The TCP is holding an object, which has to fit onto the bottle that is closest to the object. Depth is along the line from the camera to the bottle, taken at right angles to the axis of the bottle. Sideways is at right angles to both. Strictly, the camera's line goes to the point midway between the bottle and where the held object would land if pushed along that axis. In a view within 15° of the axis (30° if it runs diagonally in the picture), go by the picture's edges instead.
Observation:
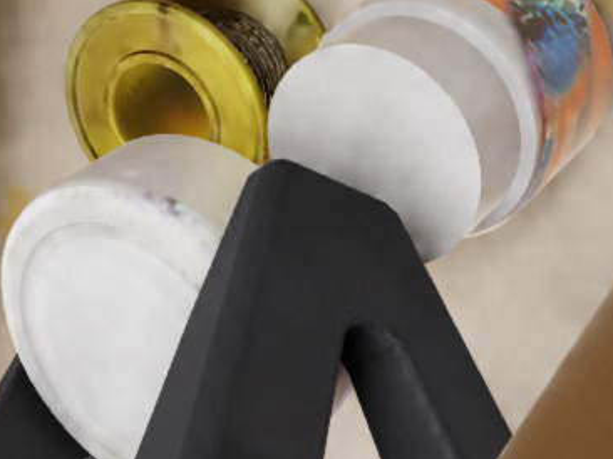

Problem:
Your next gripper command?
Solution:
Shift the object 8 mm toward the camera. Then push it straight on.
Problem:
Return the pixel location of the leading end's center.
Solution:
(212, 290)
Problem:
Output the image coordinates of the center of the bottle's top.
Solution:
(369, 159)
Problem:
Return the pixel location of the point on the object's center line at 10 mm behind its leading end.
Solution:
(150, 343)
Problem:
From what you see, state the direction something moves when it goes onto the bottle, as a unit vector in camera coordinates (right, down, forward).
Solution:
[0.55, -0.39, 0.74]
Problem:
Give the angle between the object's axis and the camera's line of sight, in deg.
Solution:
46°
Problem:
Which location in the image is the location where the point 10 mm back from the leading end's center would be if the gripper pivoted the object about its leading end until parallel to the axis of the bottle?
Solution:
(151, 342)
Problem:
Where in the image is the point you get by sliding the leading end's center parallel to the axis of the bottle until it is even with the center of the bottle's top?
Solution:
(318, 199)
